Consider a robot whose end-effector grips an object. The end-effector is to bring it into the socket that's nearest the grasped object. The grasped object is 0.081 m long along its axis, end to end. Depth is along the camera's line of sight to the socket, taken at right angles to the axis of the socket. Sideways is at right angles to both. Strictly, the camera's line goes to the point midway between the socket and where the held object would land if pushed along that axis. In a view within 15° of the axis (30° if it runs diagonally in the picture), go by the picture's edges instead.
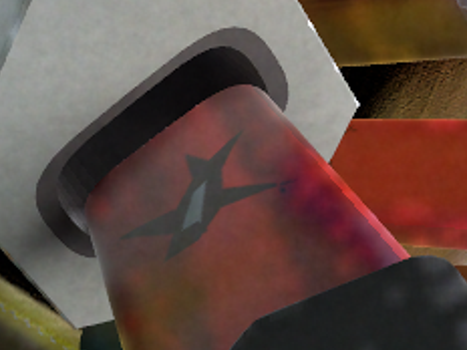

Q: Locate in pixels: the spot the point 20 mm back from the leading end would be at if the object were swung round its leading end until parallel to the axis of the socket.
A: [260, 247]
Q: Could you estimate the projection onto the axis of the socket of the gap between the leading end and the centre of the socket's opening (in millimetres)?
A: 5.7
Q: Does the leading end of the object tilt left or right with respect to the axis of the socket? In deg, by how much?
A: 6 deg right
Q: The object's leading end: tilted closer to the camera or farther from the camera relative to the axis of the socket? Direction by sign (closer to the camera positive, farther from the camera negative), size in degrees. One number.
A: -10
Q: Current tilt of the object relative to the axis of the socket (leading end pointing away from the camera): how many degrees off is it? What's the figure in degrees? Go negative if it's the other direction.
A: 10
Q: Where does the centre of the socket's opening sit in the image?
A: [164, 145]
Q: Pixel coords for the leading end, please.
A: [181, 165]
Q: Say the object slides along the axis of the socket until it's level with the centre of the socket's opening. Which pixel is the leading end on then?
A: [163, 145]
